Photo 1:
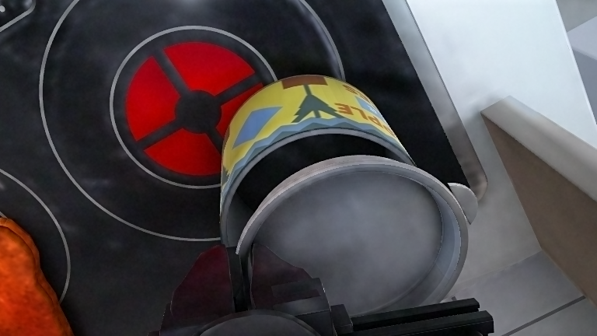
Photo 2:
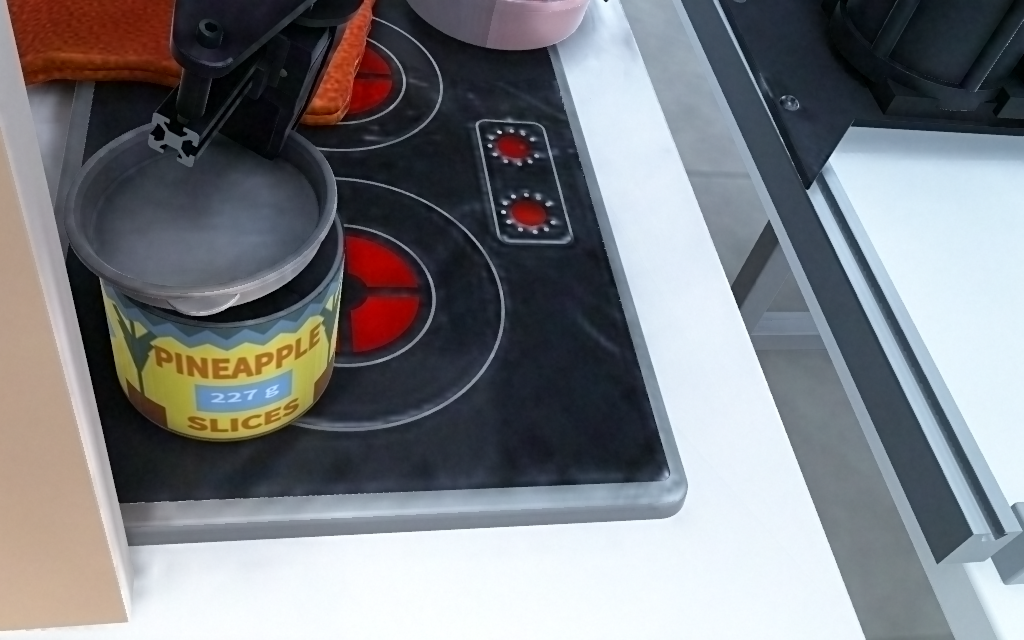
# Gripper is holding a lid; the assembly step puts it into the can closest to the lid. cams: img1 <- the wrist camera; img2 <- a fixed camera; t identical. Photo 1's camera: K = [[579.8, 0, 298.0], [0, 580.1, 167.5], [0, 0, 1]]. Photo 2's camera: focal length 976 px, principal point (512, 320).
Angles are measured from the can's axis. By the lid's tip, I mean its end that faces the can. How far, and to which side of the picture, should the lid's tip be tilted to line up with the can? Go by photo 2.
6.7° to the left
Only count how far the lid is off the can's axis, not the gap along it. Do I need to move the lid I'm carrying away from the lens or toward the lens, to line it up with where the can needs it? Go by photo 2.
I need to move it away from the lens.
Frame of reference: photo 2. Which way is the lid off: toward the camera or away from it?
Toward the camera, 3 mm.
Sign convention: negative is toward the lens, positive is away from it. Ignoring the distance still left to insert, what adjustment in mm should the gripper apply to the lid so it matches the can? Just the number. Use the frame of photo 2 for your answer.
3
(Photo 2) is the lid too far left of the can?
yes
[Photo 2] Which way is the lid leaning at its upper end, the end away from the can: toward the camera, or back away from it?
Back away from it
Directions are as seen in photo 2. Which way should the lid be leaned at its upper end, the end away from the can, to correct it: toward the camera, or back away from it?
Toward the camera
